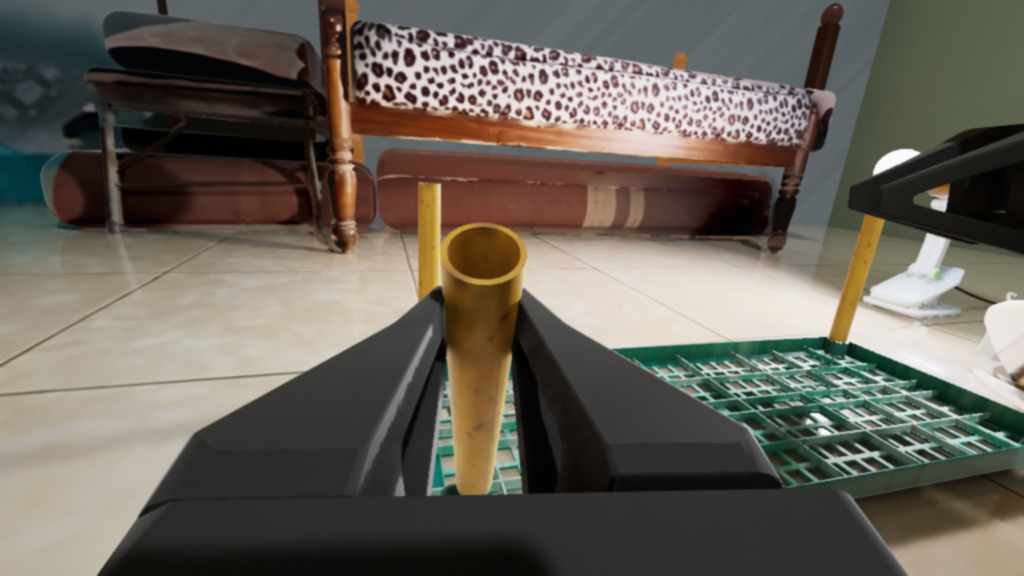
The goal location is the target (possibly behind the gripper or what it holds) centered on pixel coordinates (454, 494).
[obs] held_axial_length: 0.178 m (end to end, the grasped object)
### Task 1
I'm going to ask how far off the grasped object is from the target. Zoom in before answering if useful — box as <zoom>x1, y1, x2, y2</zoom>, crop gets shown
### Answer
<zoom>410, 380, 570, 540</zoom>
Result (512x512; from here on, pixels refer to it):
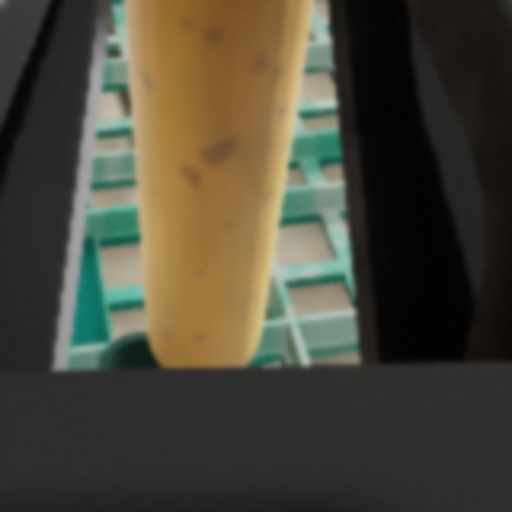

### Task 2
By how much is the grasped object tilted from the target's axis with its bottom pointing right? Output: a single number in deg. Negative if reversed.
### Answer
1

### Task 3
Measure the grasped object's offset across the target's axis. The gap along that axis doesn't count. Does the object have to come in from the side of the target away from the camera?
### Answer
No

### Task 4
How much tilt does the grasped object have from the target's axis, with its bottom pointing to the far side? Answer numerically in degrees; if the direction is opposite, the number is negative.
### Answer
33

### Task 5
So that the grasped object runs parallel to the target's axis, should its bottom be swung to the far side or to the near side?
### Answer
near side

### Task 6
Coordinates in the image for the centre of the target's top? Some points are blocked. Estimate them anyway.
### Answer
(143, 364)

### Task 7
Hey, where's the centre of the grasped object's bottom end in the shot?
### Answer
(205, 323)

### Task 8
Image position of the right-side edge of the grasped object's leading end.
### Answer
(262, 323)

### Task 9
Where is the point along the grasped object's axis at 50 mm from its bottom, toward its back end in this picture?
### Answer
(209, 222)

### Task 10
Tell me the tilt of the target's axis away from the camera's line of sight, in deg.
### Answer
47 deg

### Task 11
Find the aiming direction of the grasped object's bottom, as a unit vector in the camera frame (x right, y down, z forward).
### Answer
[-0.08, 0.64, 0.76]

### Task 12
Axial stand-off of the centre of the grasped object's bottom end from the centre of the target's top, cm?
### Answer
1.0 cm

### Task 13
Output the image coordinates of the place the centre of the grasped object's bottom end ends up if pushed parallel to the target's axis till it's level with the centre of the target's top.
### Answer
(202, 369)

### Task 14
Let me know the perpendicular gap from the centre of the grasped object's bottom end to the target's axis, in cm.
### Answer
1.0 cm
